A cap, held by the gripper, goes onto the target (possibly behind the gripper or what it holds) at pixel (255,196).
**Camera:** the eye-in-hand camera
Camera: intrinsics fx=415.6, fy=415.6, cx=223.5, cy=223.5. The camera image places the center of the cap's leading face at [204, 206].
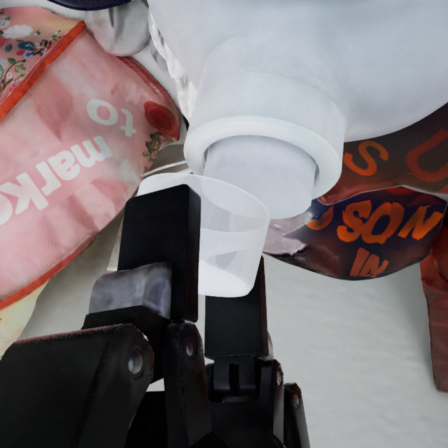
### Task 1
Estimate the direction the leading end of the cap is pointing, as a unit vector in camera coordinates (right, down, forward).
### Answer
[0.22, -0.91, 0.35]
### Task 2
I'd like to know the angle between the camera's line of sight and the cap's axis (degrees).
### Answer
68
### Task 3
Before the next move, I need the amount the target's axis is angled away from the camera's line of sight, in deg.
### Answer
63
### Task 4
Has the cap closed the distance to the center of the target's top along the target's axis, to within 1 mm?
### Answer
no
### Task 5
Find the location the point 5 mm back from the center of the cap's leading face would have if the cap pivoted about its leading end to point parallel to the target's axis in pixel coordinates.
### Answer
[201, 219]
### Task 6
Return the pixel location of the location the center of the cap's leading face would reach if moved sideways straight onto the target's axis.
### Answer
[251, 219]
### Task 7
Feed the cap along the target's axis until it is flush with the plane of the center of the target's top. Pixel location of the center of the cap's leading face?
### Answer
[209, 183]
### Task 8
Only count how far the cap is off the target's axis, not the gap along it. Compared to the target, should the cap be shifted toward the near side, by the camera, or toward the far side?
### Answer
Toward the far side, 3.1 mm.
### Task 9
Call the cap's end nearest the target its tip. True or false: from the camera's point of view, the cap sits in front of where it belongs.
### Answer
True
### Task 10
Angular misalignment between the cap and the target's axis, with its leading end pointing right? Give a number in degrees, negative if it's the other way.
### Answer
2
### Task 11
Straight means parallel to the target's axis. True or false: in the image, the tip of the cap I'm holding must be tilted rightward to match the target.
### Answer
False
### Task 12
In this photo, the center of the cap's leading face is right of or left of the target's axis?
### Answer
left
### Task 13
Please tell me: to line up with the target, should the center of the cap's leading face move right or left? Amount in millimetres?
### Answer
17.0 mm right
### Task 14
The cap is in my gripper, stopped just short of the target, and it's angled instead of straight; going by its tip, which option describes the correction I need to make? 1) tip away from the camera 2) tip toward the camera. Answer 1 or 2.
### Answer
1
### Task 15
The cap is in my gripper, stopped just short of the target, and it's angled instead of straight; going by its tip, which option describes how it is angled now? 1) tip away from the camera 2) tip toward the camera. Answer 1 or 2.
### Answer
2
